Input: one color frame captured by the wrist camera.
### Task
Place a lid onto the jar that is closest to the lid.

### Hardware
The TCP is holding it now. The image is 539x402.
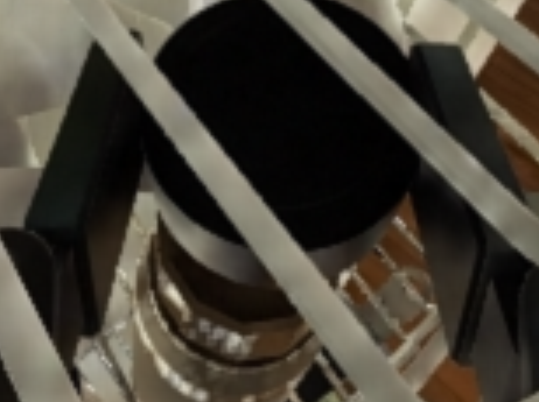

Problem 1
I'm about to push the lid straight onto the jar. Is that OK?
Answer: No. Swing the lid's back end 5.2 degrees right and 7.1 degrees away from the camera, pivoting on its lower end. Move the lid 2.0 mm toward the camera. Then push it straight on.
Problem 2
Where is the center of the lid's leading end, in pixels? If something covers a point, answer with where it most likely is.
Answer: x=275, y=150
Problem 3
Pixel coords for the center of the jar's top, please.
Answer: x=251, y=225
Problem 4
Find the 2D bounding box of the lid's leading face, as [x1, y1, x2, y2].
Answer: [149, 45, 403, 289]
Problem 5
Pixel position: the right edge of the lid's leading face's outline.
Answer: x=403, y=187
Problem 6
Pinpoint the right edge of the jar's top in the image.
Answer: x=346, y=259
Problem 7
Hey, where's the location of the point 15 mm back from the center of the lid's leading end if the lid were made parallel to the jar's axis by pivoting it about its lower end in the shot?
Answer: x=289, y=101
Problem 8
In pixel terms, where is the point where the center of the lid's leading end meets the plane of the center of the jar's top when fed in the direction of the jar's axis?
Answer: x=256, y=217
